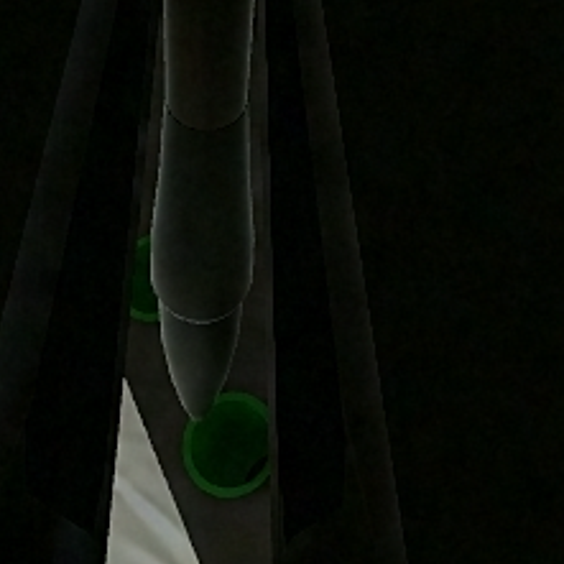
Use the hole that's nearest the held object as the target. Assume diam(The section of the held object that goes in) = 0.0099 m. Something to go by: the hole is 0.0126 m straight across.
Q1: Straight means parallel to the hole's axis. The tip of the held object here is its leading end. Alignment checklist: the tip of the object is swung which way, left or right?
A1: left
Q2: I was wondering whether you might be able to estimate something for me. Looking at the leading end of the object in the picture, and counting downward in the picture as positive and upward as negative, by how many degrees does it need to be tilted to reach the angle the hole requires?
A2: -7.3°
